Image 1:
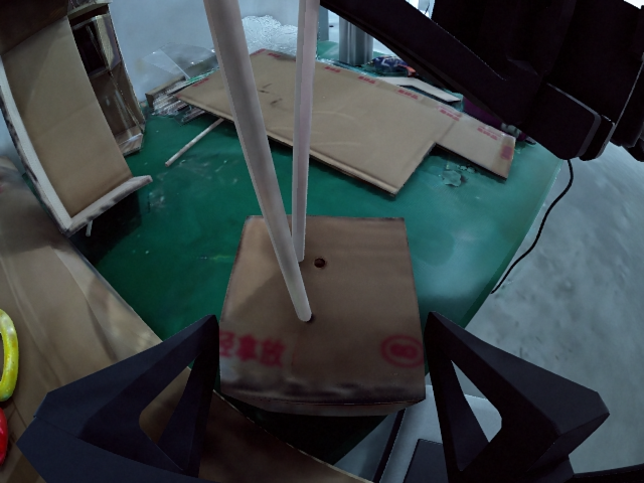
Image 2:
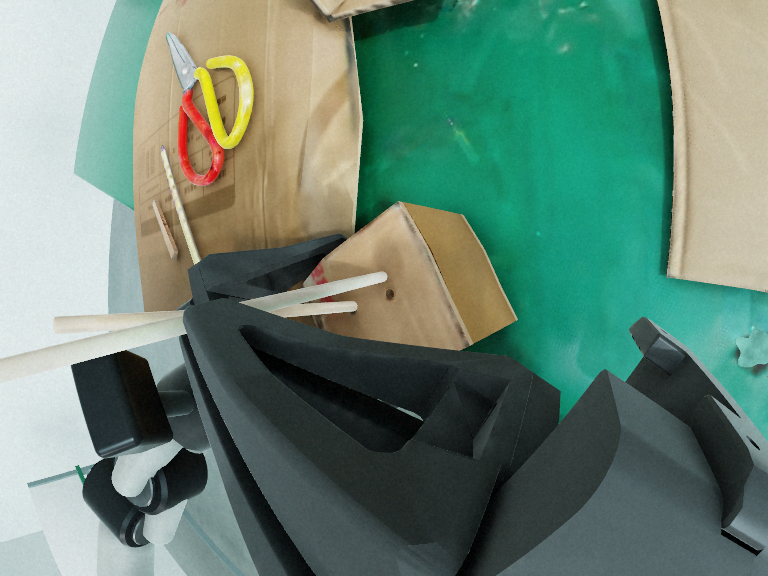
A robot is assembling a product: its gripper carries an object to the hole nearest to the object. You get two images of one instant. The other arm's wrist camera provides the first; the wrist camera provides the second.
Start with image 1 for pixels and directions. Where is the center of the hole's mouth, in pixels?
(319, 262)

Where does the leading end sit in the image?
(297, 258)

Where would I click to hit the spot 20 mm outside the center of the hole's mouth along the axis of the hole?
(318, 228)

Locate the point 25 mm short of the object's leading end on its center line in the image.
(299, 210)

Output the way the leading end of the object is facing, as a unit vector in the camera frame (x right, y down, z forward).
[-0.08, 0.67, 0.74]

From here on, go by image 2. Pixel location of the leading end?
(383, 276)

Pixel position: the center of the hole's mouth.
(389, 294)

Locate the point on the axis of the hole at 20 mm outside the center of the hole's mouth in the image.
(363, 298)

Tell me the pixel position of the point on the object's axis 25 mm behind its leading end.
(354, 283)

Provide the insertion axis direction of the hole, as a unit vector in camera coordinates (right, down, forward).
[0.55, -0.08, 0.83]

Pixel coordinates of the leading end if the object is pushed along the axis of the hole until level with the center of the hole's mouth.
(384, 276)

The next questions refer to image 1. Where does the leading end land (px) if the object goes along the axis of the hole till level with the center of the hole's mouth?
(298, 259)

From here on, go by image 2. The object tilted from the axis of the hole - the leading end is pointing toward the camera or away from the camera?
Away

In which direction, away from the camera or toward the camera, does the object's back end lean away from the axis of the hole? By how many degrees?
5° toward

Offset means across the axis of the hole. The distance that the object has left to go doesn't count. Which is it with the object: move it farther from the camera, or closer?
Move it closer to the camera, 1.8 mm.

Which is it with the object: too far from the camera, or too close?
Too far from the camera, 1.8 mm.

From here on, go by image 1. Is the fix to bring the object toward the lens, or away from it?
Toward the lens, 2.5 mm.

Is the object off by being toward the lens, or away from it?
Away from the lens, 2.5 mm.
